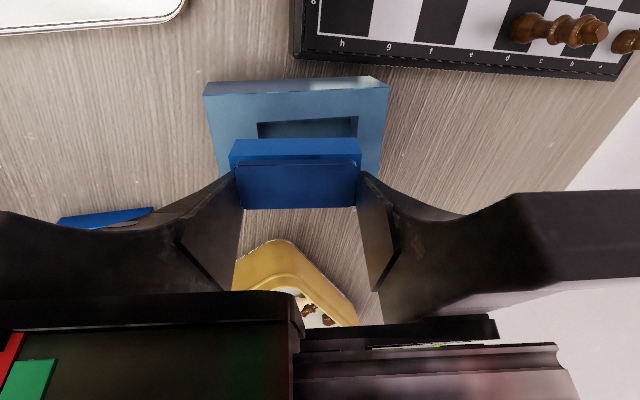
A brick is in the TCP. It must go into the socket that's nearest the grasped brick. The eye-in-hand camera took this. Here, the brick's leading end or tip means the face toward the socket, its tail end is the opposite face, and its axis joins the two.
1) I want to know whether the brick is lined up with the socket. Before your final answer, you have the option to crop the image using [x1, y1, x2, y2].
[130, 80, 360, 310]
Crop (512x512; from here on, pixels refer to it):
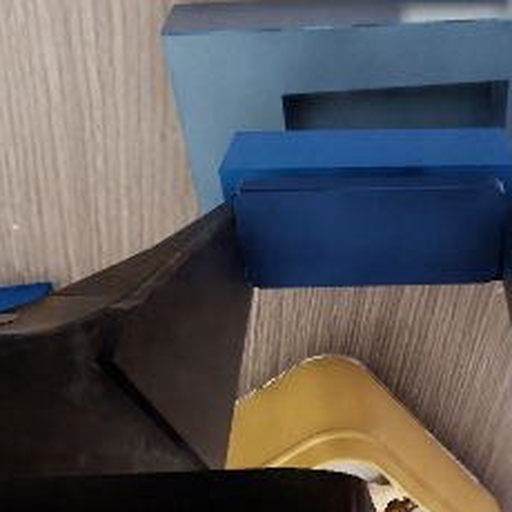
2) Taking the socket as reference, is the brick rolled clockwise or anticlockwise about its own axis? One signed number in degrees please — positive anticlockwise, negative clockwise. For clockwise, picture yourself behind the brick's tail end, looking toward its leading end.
0
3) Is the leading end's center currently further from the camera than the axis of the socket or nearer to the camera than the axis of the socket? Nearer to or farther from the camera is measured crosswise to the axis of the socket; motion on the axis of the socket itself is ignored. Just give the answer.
Nearer
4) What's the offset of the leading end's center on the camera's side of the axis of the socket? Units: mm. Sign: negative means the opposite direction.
5.1
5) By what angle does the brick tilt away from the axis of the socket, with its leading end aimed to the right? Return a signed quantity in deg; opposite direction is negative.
11
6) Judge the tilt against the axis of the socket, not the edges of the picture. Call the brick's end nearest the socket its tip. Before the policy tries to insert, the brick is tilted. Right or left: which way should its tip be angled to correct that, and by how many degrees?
Left, 11 degrees
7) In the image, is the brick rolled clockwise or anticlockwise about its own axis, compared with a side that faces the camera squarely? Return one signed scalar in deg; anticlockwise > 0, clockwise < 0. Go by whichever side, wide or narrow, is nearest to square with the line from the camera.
5
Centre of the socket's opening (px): [400, 142]
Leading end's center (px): [373, 188]
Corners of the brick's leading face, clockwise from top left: [235, 131], [503, 127], [494, 237], [256, 242]
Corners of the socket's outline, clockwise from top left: [281, 94], [509, 79], [500, 182], [294, 203]
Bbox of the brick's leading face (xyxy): [235, 127, 503, 242]
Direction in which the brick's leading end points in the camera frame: [-0.04, -0.59, 0.80]
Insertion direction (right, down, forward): [-0.23, -0.55, 0.80]
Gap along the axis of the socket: 29.2 mm
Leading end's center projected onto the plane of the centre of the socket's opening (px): [357, 143]
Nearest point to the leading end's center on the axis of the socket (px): [422, 185]
